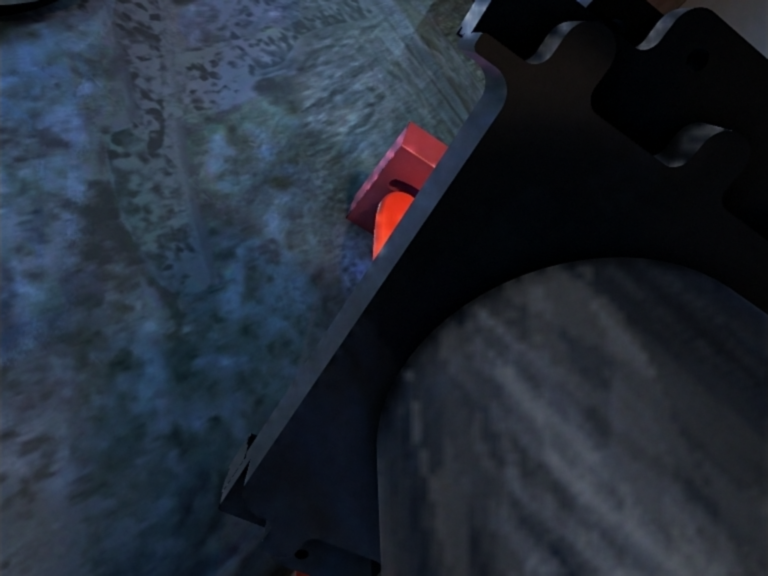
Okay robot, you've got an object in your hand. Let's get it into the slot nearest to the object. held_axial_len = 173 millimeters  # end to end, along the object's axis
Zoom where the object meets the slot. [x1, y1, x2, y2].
[330, 150, 440, 260]
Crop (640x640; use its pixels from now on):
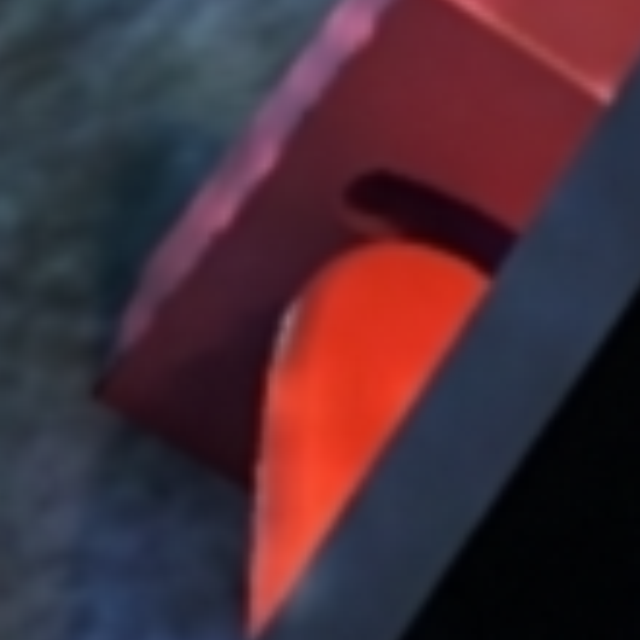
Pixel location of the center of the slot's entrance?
(480, 259)
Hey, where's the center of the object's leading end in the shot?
(448, 284)
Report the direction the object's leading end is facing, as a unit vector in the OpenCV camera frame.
[0.14, -0.73, 0.67]
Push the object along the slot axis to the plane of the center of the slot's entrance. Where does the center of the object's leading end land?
(451, 274)
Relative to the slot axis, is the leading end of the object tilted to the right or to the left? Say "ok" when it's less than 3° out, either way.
left
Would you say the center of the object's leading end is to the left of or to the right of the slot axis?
left
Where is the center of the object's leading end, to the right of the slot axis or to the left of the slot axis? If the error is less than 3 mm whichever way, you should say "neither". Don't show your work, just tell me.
neither
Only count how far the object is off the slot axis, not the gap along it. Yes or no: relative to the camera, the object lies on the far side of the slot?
Yes
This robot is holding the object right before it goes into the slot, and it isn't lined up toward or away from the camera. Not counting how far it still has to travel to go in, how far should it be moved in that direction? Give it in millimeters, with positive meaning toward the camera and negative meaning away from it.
+2 mm
